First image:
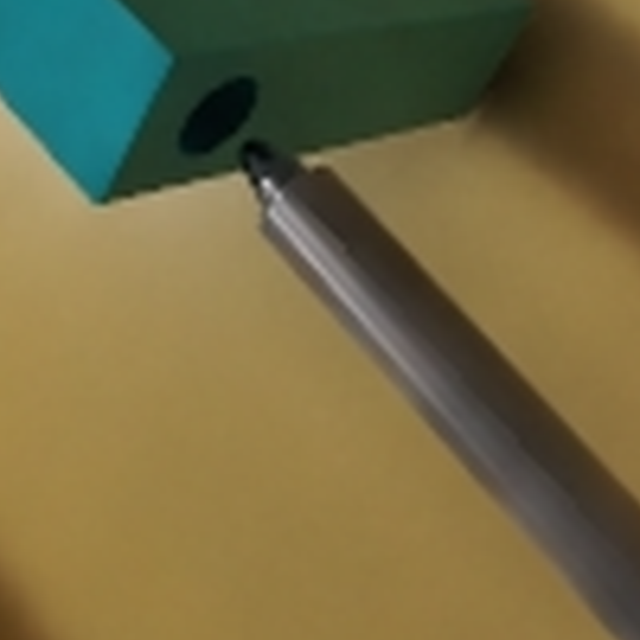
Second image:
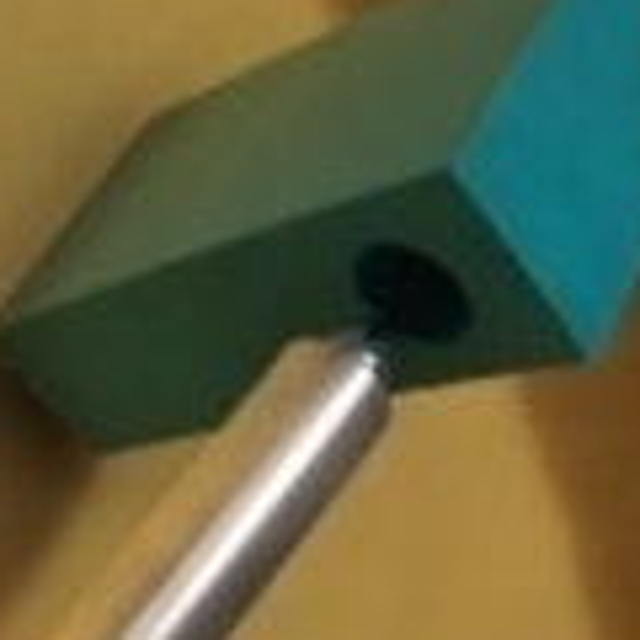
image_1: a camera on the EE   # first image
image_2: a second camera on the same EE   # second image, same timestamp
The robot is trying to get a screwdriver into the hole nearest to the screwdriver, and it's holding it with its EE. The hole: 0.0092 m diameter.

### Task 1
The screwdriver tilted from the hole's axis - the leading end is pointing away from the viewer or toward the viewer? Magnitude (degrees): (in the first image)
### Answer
3° toward
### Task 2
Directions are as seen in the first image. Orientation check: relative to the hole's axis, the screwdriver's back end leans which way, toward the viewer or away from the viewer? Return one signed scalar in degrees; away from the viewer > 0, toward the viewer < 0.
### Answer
+3
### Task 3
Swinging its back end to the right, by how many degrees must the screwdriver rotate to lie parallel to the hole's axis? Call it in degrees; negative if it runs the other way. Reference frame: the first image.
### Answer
+2
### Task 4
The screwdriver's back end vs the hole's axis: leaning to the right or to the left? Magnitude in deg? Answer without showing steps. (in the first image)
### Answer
2° left
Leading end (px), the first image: (244, 142)
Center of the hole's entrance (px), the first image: (219, 116)
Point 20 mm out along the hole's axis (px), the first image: (367, 268)
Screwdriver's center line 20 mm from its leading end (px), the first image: (393, 307)
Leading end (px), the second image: (387, 324)
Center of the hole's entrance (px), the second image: (411, 294)
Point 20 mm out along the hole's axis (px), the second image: (286, 490)
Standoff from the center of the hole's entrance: 3.4 mm
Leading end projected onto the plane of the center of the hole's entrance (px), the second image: (406, 293)
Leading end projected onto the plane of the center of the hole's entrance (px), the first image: (220, 118)
